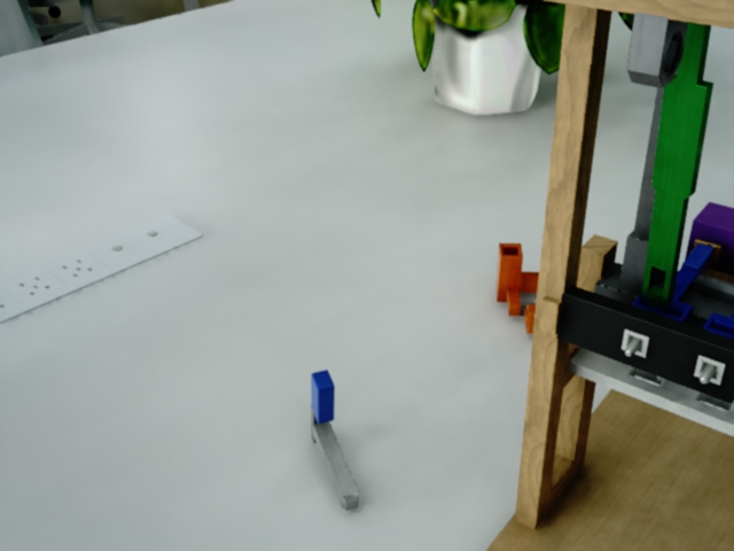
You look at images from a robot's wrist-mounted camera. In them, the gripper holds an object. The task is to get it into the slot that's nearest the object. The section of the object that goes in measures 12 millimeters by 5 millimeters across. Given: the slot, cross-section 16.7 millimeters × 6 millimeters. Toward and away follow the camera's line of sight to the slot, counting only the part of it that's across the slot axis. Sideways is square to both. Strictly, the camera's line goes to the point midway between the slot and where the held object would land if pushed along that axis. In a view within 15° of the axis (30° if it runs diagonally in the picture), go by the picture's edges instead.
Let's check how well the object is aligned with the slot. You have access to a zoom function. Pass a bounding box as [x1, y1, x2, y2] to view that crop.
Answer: [580, 220, 710, 350]
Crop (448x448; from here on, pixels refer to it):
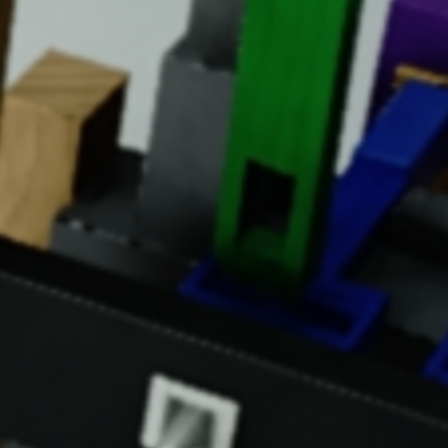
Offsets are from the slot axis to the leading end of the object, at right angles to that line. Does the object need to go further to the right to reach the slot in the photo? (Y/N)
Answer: Y
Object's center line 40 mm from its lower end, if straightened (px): (316, 3)
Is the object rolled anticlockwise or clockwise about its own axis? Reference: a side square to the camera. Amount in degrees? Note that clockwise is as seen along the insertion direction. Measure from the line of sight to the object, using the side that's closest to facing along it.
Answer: Clockwise, 23.7°
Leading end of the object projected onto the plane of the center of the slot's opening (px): (261, 294)
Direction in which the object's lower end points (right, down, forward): [0.09, 0.80, 0.59]
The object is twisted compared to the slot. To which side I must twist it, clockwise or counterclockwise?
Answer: Counterclockwise
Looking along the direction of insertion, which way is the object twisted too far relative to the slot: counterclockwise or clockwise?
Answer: clockwise
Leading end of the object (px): (262, 288)
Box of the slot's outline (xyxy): [200, 260, 362, 333]
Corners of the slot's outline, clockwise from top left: (222, 260), (362, 306), (342, 333), (200, 286)
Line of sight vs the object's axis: 52.2°
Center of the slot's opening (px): (281, 296)
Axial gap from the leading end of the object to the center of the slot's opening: 0.9 mm
